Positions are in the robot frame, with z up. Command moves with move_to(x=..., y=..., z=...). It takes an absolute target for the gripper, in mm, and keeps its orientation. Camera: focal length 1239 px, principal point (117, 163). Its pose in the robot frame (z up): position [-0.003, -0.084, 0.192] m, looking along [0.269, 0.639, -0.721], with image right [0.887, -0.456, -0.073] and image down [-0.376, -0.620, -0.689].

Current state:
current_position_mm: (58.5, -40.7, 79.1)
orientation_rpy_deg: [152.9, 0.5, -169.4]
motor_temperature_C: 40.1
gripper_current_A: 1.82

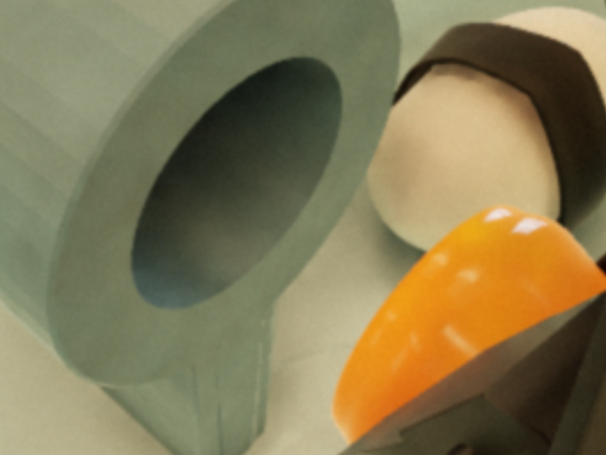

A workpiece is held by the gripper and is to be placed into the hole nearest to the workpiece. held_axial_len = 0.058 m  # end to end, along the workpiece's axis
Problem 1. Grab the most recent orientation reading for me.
[152.9, 0.5, -169.4]
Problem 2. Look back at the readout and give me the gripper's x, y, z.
(58.5, -40.7, 79.1)
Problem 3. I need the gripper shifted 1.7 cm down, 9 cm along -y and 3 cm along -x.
move_to(x=28.5, y=-130.7, z=62.1)
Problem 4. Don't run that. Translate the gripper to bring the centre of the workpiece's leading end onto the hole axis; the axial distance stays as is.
move_to(x=57.6, y=-40.9, z=80.3)
